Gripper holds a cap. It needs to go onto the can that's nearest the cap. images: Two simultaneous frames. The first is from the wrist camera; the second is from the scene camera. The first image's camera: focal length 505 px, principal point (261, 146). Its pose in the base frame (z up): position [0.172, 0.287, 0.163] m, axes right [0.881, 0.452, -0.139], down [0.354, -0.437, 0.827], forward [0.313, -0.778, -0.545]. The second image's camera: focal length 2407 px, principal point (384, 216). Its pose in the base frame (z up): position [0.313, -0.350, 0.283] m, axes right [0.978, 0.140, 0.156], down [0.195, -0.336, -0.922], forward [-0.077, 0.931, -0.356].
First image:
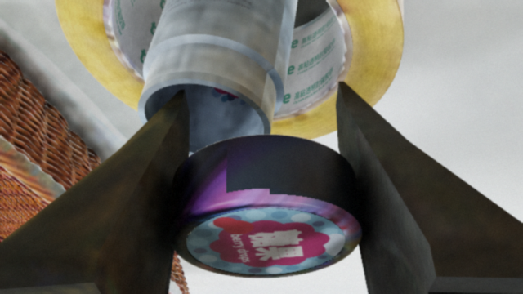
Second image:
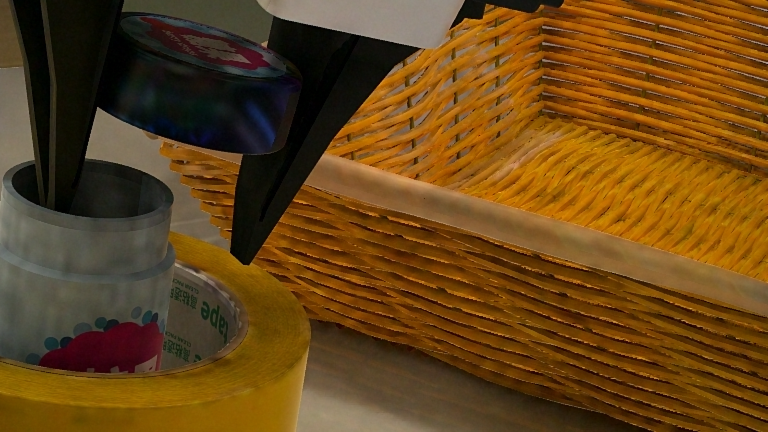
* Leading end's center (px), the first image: (264, 187)
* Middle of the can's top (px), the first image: (204, 123)
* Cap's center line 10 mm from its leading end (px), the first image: (265, 220)
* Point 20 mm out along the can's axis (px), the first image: (189, 181)
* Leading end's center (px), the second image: (183, 115)
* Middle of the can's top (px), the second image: (88, 188)
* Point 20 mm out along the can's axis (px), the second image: (98, 108)
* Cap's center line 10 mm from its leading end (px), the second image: (195, 75)
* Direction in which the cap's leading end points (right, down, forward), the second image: [-0.29, 0.92, 0.27]
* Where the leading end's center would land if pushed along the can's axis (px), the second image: (173, 190)
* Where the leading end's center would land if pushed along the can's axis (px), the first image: (273, 130)

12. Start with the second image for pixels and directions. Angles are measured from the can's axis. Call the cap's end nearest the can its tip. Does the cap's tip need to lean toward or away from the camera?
It needs to lean away from the camera.

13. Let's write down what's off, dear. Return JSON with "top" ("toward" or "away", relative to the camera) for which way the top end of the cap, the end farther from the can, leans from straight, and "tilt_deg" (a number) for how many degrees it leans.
{"top": "away", "tilt_deg": 4}

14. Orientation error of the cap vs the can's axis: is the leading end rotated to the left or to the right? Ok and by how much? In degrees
Left, 8°

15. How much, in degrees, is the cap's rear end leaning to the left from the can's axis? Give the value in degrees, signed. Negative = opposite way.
-8

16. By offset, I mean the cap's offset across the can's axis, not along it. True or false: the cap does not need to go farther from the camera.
True

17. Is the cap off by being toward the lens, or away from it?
Away from the lens, 6.0 mm.

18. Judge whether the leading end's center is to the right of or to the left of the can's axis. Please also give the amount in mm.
Right, 19.7 mm

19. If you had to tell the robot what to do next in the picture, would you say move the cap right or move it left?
I'd say move it left.

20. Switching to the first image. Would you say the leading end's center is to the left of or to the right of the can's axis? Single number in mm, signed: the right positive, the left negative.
20.3

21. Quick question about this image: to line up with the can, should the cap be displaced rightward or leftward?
It should be displaced leftward.

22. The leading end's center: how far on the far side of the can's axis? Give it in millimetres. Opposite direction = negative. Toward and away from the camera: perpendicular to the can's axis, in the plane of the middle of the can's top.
-3.5
